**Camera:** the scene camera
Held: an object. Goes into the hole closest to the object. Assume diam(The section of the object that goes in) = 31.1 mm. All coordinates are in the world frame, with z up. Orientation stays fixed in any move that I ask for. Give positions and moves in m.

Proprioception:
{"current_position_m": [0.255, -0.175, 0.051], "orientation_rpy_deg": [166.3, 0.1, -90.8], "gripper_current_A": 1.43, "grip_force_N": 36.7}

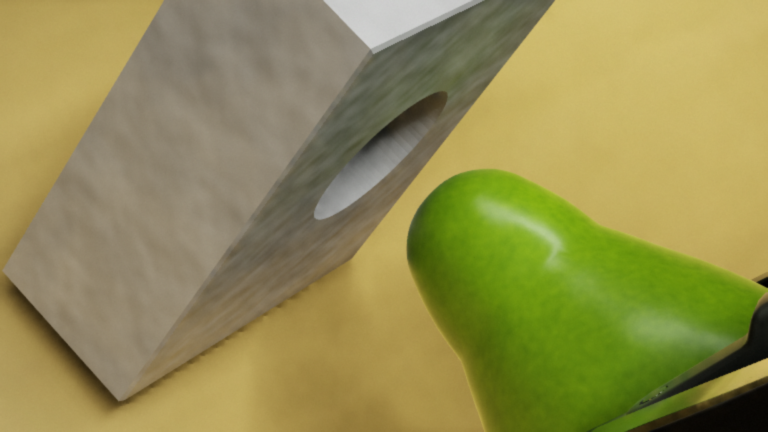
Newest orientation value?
[166.3, 0.1, -90.8]
